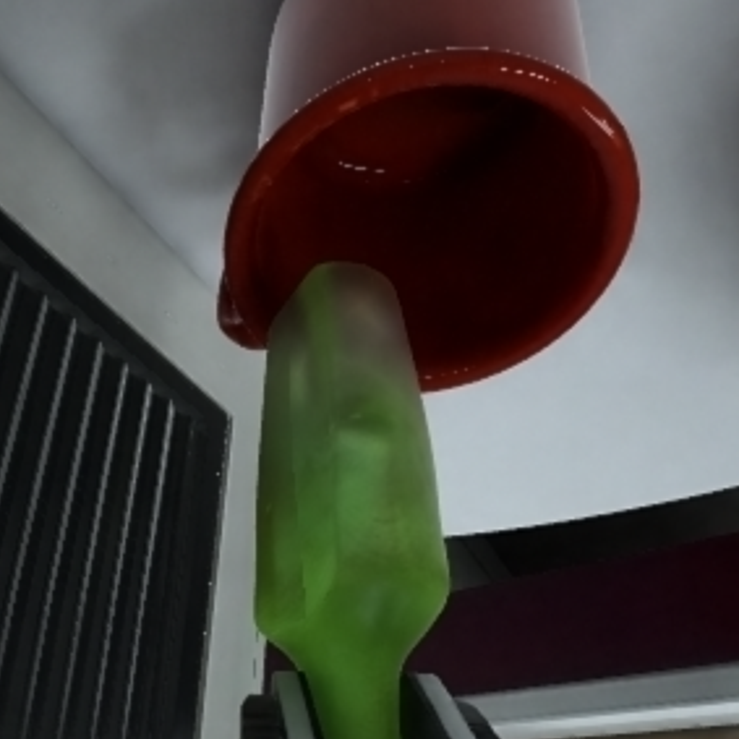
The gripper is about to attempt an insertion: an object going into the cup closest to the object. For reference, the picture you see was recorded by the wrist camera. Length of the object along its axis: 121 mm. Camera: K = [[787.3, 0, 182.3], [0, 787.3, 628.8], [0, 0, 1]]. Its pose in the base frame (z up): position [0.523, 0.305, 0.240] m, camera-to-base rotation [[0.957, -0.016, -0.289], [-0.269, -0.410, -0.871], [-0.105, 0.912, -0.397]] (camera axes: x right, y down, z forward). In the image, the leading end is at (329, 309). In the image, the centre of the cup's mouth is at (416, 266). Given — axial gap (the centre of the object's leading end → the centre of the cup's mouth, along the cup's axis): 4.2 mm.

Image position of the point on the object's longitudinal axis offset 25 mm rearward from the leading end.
(334, 394)
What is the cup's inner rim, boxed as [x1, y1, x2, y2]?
[240, 83, 616, 387]
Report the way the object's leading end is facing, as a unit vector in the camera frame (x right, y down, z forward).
[0.02, -0.94, 0.34]
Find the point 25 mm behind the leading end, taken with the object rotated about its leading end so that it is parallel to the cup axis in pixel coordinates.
(326, 390)
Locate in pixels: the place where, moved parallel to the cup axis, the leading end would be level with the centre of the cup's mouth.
(330, 297)
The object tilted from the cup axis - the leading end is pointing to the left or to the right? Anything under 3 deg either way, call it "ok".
Left
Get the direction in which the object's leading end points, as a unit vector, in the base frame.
[-0.07, 0.08, -0.99]
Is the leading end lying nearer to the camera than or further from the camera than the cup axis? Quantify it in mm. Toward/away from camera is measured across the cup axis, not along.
6.9 mm further
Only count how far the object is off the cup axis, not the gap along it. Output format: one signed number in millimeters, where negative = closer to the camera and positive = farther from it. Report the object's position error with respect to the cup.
6.9
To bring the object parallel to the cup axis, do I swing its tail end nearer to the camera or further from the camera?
Nearer
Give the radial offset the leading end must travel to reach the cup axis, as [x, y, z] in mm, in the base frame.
[20.6, 5.6, 0.0]
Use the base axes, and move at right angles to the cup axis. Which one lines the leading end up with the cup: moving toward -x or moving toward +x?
+x
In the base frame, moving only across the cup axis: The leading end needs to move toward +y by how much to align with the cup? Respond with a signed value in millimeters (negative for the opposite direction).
5.6
